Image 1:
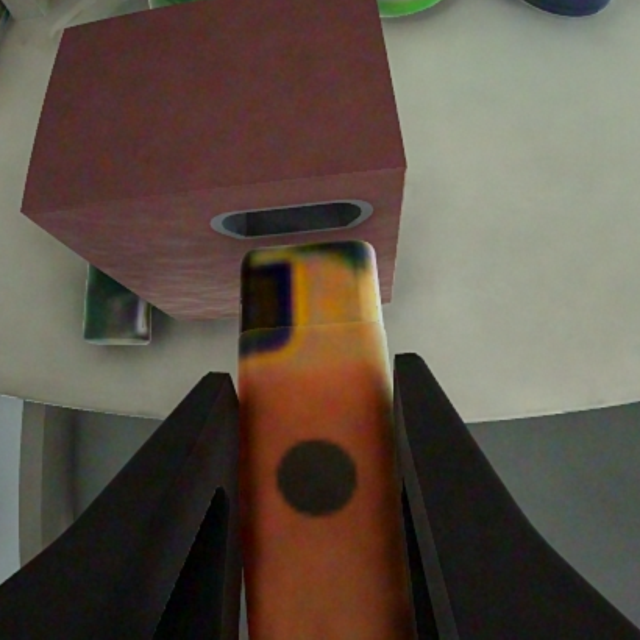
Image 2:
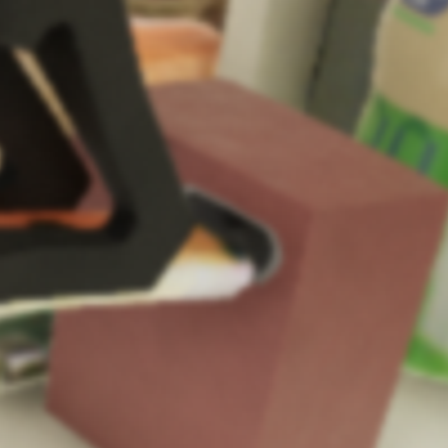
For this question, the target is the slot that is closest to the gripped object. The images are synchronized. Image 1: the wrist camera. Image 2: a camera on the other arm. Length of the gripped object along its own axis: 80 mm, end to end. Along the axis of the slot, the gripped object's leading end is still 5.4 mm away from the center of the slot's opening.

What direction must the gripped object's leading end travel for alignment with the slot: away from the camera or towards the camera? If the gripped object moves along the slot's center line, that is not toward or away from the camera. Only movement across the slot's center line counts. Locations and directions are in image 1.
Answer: towards
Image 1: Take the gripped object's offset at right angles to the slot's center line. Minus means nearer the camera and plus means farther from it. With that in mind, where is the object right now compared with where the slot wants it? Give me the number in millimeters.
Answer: +2.4 mm
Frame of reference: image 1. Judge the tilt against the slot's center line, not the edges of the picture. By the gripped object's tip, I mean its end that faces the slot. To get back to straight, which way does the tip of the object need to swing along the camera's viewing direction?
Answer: Toward the camera
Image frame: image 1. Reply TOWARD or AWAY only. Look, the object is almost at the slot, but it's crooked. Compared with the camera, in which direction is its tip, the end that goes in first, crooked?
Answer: AWAY
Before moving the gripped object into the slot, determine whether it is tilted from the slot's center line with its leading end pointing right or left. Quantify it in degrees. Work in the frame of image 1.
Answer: 2° right
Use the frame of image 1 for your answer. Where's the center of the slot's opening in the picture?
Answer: (291, 220)
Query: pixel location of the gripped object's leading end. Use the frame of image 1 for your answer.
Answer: (307, 254)
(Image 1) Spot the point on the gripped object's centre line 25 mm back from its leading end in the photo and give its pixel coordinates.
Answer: (315, 403)
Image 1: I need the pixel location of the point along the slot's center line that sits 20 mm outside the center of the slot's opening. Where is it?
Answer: (300, 339)
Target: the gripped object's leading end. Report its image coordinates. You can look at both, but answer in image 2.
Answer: (209, 254)
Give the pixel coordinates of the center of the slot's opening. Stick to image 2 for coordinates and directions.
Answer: (224, 233)
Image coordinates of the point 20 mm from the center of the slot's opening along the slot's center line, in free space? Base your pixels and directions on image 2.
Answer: (143, 250)
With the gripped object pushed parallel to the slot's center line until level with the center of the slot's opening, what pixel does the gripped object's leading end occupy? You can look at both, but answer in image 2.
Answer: (230, 250)
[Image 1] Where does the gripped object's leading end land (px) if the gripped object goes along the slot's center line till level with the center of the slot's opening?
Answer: (305, 225)
